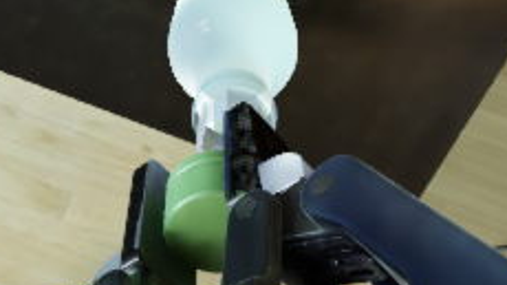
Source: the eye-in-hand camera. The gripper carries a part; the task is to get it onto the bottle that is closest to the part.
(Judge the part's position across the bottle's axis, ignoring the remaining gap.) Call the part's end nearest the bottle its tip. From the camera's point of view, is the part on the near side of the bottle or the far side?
The far side.

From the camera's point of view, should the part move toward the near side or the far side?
Toward the near side.

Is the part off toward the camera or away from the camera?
away from the camera

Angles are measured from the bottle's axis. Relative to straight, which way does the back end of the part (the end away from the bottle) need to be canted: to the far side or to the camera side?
Camera side

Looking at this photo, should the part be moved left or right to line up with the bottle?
It should be moved right.
